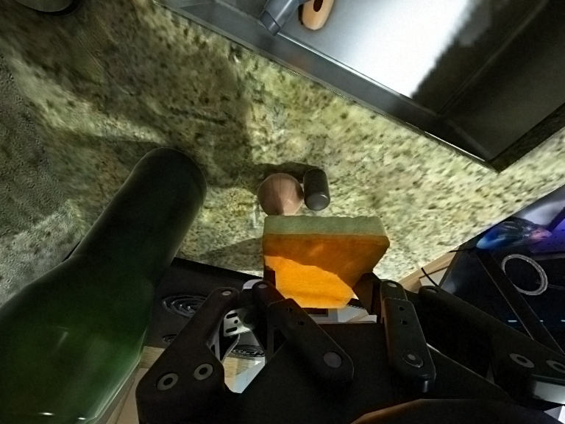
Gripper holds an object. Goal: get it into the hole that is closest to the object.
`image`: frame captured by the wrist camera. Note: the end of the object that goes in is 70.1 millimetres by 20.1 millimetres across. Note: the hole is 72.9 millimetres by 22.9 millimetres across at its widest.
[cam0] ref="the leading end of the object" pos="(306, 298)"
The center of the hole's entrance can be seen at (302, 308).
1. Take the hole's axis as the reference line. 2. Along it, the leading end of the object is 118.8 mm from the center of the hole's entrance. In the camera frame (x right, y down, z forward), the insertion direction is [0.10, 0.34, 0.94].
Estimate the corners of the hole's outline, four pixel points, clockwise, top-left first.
(277, 299), (327, 299), (328, 317), (277, 316)
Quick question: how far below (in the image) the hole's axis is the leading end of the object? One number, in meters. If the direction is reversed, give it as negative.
-0.0170
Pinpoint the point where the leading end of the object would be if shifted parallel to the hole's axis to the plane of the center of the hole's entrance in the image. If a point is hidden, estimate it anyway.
(305, 295)
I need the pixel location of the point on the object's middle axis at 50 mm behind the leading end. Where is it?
(312, 276)
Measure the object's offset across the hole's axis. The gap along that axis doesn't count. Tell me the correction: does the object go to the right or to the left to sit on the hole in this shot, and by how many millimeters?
To the left, 5.6 millimeters
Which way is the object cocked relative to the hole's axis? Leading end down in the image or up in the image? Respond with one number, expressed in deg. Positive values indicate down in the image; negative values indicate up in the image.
19.9
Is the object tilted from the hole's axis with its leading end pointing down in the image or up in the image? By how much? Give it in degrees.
Down, 19.9°
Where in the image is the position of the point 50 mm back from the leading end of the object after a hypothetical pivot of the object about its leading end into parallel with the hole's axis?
(306, 300)
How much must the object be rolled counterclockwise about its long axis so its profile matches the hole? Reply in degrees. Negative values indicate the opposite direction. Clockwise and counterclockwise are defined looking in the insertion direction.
0.4
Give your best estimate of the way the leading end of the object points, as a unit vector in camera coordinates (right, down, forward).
[-0.01, 0.64, 0.77]
